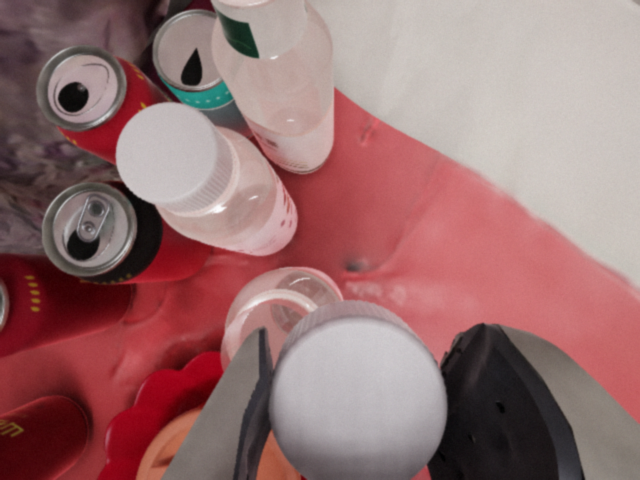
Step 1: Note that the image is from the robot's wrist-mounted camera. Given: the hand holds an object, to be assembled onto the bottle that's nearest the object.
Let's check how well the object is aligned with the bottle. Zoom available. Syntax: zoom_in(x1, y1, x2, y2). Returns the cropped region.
zoom_in(230, 110, 600, 480)
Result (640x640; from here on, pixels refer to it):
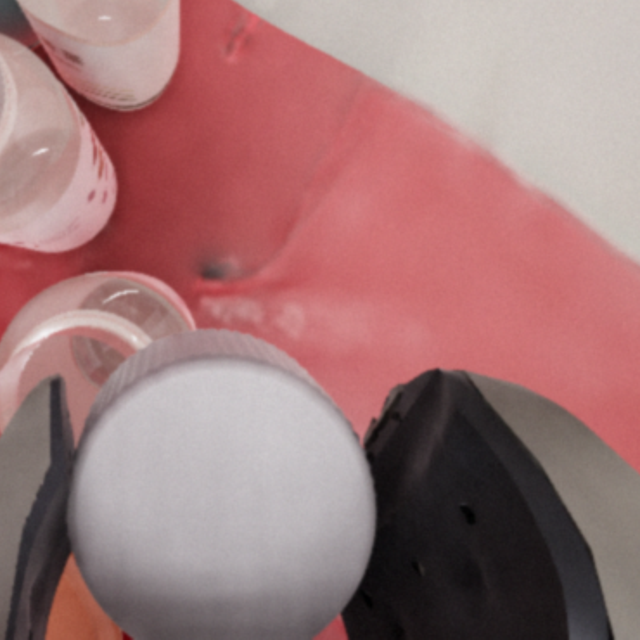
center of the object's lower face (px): (210, 458)
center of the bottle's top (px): (81, 403)
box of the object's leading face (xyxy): [80, 328, 340, 588]
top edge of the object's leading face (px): (209, 327)
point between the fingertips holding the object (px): (210, 377)
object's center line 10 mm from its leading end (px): (216, 487)
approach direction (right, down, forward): [0.04, 0.10, 0.99]
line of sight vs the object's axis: 23.3°
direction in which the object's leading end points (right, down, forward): [0.01, 0.01, 1.00]
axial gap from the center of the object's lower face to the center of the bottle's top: 41.6 mm
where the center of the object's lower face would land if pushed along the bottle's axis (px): (199, 400)
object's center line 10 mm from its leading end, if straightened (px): (214, 481)
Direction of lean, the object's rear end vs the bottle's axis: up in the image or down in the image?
down
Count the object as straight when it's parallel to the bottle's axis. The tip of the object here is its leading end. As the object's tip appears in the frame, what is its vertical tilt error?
Tip tilted up
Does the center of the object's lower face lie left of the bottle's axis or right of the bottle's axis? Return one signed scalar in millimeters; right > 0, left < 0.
28.5
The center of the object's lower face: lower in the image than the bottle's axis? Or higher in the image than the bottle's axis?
higher
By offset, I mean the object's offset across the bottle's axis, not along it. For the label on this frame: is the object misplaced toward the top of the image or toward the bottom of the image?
Top
